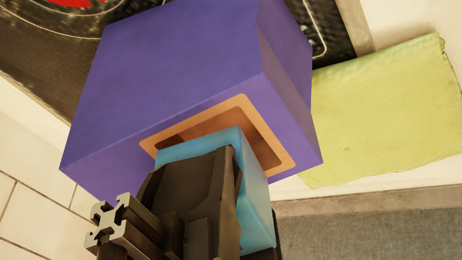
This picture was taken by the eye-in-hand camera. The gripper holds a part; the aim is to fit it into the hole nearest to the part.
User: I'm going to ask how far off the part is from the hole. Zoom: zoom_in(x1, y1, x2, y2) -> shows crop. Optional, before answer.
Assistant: zoom_in(100, 30, 330, 260)
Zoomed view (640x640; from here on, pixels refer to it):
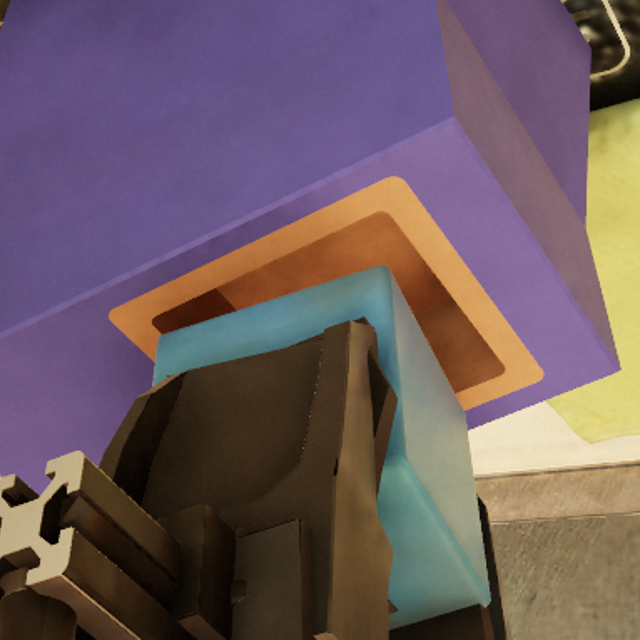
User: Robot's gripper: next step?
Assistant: Turn the part 8° counterclockwise, as seen from its tail end. Shift the part 2.2 mm right. Then guide it straight in.
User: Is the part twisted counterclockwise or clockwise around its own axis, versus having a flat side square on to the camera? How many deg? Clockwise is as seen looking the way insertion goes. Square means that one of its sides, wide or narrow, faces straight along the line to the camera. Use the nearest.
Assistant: Counterclockwise, 22°
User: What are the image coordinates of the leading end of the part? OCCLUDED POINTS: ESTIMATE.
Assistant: (316, 374)
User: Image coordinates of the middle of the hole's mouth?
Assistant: (332, 346)
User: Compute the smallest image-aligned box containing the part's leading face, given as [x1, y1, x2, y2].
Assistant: [153, 258, 467, 471]
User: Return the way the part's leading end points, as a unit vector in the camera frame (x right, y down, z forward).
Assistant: [-0.04, -0.69, 0.72]
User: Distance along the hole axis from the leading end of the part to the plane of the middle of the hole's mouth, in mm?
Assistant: 4.8 mm
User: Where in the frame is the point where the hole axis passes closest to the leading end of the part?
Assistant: (334, 374)
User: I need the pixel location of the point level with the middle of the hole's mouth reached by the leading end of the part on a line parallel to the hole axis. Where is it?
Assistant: (315, 346)
